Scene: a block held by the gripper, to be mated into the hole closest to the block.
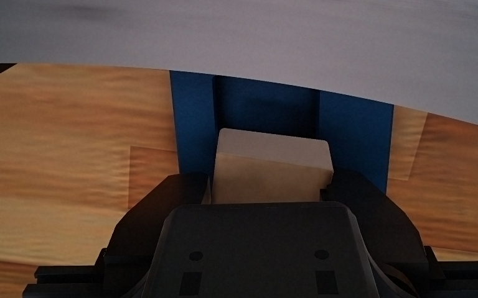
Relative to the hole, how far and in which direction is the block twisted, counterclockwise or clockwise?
It's twisted 9.3° clockwise.
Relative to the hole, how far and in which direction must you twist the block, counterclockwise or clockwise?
Twist it 9.3° counterclockwise.
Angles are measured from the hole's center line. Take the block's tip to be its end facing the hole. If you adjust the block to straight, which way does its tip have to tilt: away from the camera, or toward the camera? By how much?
Away from the camera, 6.8 degrees
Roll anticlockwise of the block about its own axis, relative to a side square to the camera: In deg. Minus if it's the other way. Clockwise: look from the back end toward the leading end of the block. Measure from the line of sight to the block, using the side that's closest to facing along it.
-8.6
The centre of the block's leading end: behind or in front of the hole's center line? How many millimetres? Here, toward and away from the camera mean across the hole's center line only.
10.4 mm behind
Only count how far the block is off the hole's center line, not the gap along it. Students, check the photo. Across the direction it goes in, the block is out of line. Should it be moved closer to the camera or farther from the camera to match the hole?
Closer
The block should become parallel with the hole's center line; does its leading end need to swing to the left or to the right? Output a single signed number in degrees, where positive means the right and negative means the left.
-0.8
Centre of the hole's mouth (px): [266, 124]
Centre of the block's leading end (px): [266, 177]
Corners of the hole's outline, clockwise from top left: [211, 75], [320, 72], [317, 169], [217, 171]
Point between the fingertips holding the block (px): [264, 197]
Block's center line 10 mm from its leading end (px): [266, 198]
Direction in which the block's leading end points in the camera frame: [0.04, -0.52, 0.85]
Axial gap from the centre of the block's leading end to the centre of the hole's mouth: 14.7 mm
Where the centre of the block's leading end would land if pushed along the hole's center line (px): [266, 155]
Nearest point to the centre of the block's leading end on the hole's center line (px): [267, 144]
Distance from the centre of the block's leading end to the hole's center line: 10.5 mm
